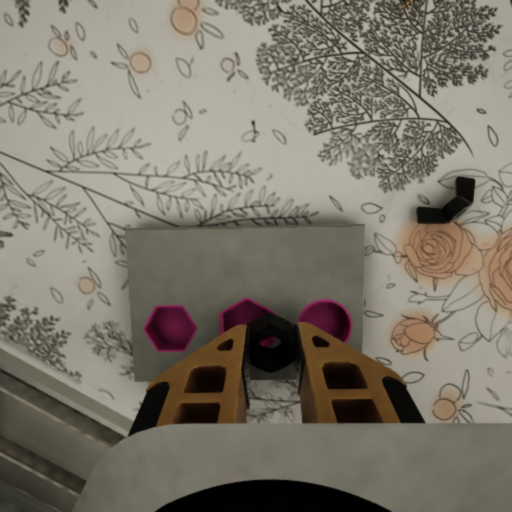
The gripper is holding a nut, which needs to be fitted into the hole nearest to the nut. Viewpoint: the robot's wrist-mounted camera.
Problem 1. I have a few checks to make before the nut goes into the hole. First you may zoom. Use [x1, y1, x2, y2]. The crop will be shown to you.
[160, 260, 340, 440]
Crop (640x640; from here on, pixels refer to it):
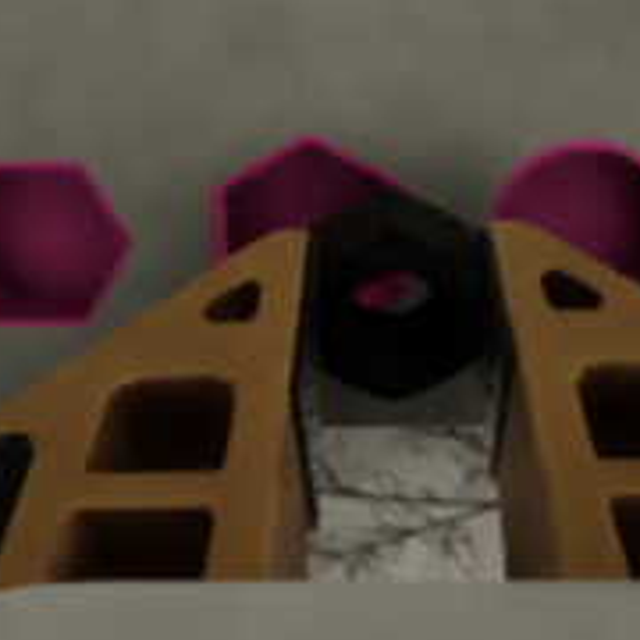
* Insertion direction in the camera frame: [0.01, -0.11, 0.99]
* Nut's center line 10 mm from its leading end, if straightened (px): (392, 301)
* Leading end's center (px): (389, 266)
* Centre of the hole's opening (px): (310, 240)
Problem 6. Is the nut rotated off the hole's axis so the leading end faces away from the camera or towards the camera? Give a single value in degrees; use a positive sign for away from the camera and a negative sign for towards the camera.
-11
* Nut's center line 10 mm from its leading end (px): (392, 319)
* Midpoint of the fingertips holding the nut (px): (390, 242)
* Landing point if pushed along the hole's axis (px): (387, 238)
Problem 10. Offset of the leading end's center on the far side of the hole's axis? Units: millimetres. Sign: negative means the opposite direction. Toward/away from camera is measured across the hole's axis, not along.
-0.4
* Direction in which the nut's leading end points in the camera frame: [0.01, -0.30, 0.95]
